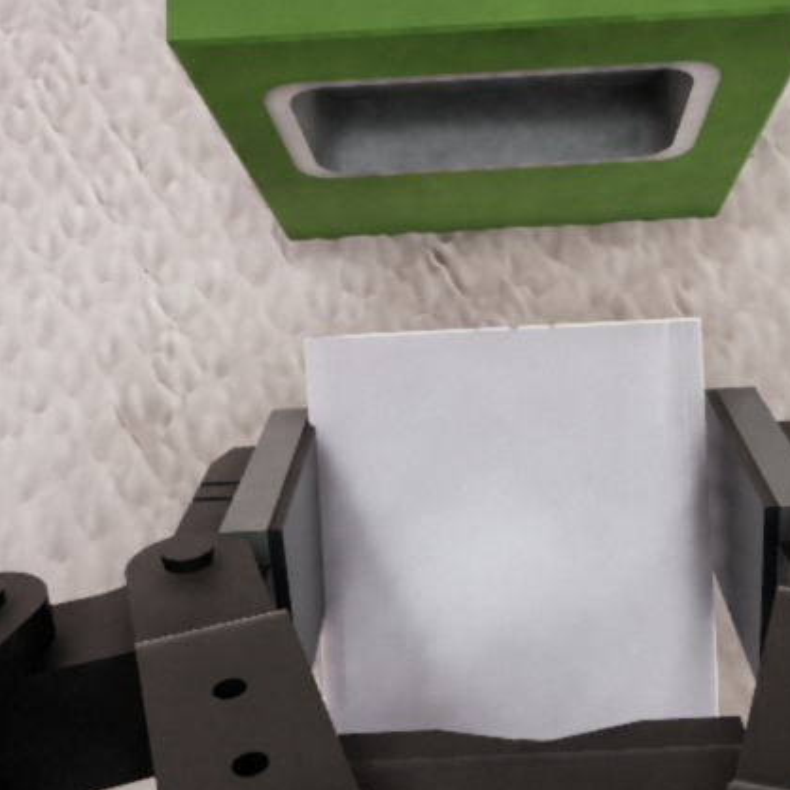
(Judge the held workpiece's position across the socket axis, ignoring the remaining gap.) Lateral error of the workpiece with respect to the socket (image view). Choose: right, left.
Right

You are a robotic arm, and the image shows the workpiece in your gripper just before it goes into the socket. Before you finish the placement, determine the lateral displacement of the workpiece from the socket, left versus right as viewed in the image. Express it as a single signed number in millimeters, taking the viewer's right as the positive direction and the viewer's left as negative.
+1 mm

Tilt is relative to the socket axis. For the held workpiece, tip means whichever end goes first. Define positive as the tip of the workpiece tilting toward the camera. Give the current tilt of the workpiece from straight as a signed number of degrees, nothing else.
14

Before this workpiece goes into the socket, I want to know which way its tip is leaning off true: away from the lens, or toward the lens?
Toward the lens

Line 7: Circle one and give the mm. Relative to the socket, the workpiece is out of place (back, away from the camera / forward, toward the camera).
Forward, toward the camera, 4 mm

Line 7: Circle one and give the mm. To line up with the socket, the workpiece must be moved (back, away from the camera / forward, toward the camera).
Back, away from the camera, 4 mm
